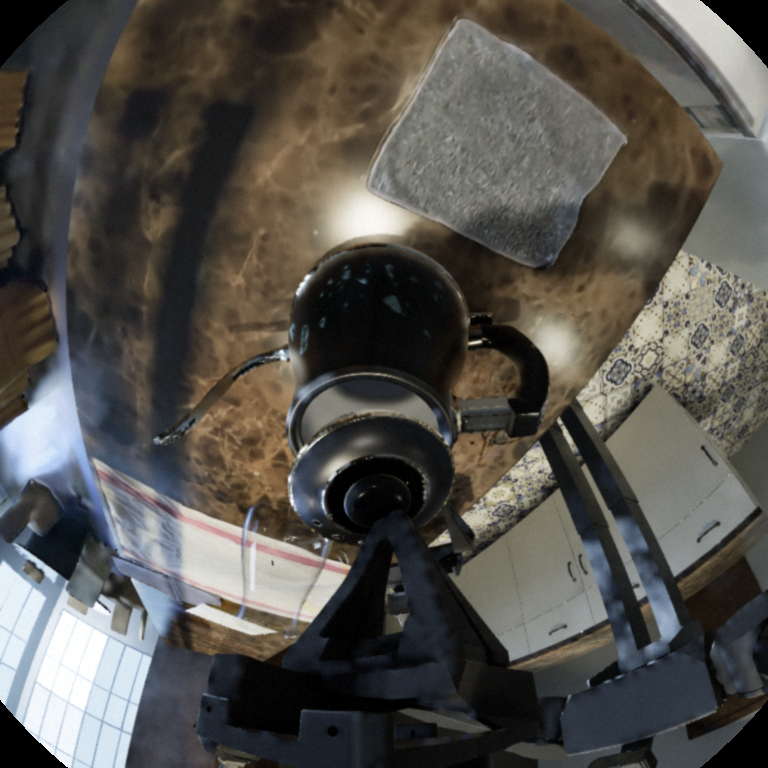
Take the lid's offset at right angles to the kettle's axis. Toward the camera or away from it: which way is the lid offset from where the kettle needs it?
Away

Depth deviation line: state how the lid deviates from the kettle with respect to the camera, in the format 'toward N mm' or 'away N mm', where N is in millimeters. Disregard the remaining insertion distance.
away 1.5 mm

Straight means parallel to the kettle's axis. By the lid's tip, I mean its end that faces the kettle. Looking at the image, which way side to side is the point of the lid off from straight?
Left

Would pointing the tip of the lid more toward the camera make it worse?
No

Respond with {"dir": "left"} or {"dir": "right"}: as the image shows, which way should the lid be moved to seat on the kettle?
{"dir": "left"}

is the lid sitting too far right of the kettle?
yes
